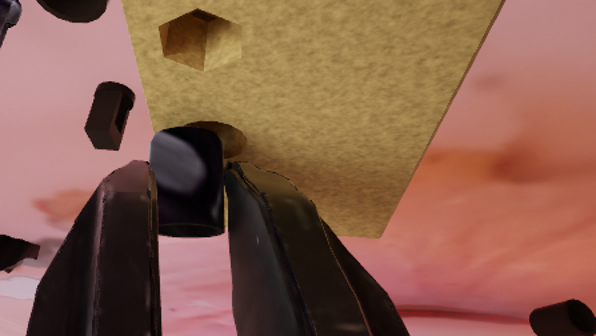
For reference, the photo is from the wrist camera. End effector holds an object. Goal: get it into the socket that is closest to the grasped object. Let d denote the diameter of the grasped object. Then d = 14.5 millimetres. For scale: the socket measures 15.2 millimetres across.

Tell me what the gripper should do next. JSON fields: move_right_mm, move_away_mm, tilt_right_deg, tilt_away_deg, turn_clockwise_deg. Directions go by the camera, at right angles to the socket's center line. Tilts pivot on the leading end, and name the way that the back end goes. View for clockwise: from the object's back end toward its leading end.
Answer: {"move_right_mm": 5.1, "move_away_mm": 4.8, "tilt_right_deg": -5, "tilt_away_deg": -12, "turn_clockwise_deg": 0}
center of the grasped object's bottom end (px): (186, 131)
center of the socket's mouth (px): (210, 141)
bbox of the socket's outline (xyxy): [173, 120, 247, 159]
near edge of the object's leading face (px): (187, 119)
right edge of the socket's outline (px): (247, 145)
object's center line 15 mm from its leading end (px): (185, 204)
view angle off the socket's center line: 58°
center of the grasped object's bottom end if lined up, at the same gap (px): (209, 146)
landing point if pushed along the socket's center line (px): (186, 126)
